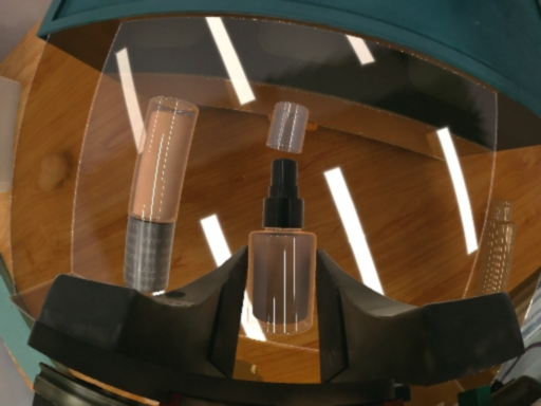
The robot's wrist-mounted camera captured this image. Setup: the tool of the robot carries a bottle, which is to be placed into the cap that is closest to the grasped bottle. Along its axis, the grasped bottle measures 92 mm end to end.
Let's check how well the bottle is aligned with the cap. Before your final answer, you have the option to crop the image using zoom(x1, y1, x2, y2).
zoom(200, 110, 350, 260)
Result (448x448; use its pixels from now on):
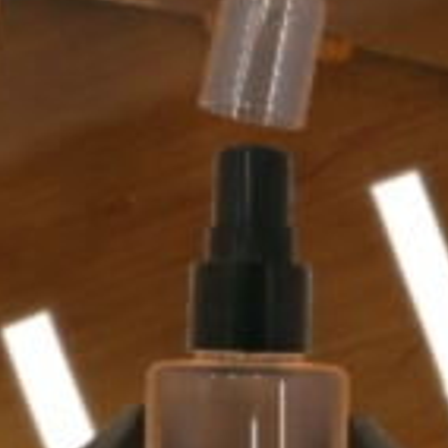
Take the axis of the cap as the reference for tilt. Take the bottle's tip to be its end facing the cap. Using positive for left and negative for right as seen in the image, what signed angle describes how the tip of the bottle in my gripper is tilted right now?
10°
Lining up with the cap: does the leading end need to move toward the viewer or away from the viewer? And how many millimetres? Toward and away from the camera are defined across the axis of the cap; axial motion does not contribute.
Can't tell exactly from this view: somewhere between 14.0 mm toward and 3.0 mm away. A closer look or another angle would help.
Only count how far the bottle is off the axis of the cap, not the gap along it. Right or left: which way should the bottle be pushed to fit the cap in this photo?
It should be pushed to the left.
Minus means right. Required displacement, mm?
1.9 mm
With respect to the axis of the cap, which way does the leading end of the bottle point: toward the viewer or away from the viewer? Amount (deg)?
10° away
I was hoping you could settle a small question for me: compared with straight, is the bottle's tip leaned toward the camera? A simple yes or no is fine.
No
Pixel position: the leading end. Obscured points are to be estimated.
(253, 154)
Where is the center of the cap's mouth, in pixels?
(250, 115)
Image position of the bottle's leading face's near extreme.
(254, 143)
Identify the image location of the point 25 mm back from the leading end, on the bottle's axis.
(250, 285)
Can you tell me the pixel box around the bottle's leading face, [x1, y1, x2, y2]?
[214, 143, 291, 163]
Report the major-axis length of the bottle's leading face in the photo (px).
78
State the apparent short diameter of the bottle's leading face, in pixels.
20
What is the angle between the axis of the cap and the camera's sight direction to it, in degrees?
82
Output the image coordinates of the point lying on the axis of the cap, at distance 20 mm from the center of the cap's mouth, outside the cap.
(228, 222)
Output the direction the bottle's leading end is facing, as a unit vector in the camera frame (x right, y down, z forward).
[0.03, -0.99, 0.11]
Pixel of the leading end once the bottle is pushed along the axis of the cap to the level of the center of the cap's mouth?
(259, 122)
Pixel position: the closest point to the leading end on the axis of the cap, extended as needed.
(243, 148)
